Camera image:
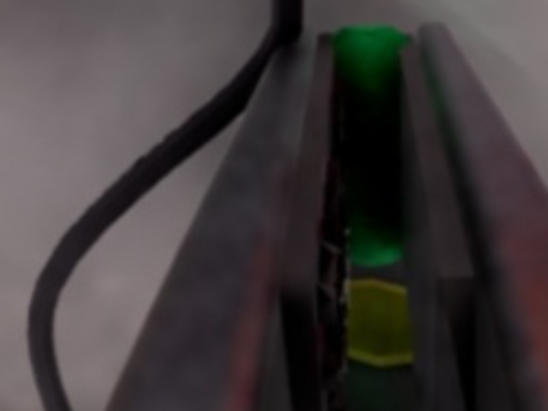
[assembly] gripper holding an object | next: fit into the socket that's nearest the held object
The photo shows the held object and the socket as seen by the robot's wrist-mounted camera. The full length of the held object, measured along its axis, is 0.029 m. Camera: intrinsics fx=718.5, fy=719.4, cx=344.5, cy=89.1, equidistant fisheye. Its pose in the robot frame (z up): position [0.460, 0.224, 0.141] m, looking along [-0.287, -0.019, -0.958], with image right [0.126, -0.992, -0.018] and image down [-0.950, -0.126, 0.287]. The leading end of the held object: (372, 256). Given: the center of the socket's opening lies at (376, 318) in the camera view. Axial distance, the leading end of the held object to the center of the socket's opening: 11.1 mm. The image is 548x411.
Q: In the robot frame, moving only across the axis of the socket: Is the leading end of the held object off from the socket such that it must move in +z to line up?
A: no
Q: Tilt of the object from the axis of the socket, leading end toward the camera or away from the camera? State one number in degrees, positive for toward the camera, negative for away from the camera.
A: +6
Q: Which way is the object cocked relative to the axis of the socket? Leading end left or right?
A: right
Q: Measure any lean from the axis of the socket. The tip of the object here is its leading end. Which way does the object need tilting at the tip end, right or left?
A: Left
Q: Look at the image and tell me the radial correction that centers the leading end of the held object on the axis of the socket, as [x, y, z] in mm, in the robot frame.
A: [0.0, -2.1, -2.3]
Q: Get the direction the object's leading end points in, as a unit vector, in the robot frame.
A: [-0.98, -0.16, 0.12]
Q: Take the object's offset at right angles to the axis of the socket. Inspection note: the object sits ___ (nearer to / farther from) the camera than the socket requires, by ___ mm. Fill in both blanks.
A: Nearer to, 2.5 mm
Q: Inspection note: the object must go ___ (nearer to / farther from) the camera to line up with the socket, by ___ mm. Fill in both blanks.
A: Farther from, 2.5 mm
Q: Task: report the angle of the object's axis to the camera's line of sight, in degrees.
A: 67°
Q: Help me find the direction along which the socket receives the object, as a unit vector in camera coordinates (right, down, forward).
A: [-0.13, 0.95, 0.29]
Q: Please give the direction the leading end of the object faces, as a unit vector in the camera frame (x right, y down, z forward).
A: [0.03, 0.98, 0.17]
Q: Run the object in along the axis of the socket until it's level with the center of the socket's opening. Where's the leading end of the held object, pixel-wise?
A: (360, 327)
